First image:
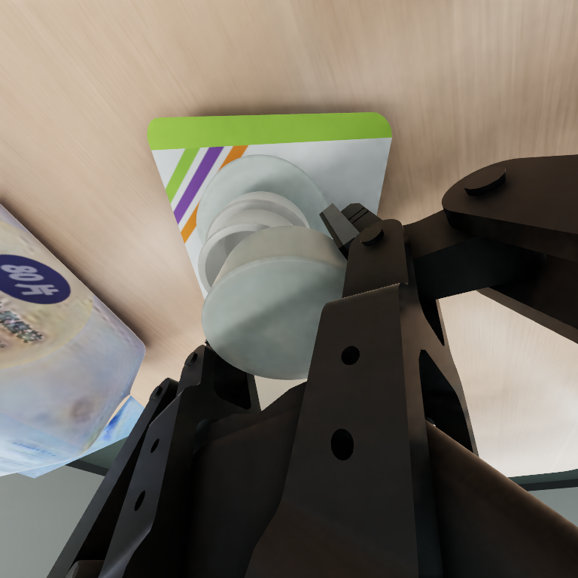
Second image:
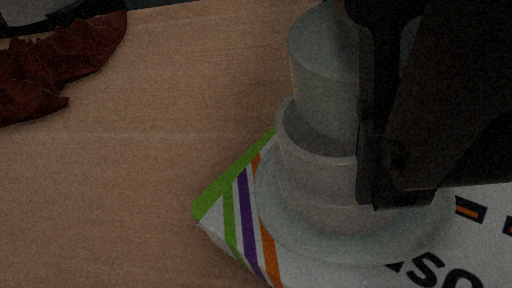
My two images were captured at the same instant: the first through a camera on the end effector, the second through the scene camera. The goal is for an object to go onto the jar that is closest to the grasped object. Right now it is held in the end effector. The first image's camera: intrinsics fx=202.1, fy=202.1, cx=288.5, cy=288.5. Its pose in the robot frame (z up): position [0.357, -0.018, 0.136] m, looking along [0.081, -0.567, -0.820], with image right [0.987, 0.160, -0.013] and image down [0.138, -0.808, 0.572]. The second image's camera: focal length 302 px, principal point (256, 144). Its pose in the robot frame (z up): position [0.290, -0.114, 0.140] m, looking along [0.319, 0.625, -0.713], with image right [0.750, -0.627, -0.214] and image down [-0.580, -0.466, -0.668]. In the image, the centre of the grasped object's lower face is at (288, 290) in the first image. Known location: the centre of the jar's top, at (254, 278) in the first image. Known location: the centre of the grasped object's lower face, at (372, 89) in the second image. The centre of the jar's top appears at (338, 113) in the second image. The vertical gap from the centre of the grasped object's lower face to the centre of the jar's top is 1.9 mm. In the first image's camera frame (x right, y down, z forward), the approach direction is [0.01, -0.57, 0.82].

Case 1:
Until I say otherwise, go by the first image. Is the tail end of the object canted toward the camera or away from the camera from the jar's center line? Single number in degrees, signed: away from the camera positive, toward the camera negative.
+1
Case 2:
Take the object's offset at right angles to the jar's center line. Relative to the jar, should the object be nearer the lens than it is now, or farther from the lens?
Nearer
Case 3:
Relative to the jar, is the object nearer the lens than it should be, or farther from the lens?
Farther
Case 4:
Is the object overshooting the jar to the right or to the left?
right
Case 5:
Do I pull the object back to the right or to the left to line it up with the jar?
left
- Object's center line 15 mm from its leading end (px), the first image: (288, 316)
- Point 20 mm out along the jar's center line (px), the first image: (244, 311)
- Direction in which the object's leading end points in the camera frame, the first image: [0.00, -0.58, 0.81]
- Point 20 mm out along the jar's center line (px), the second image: (337, 62)
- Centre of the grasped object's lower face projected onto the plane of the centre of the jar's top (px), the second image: (371, 93)
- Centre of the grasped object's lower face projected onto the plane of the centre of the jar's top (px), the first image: (288, 288)
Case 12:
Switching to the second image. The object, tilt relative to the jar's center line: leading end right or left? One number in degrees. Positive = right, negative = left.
-1
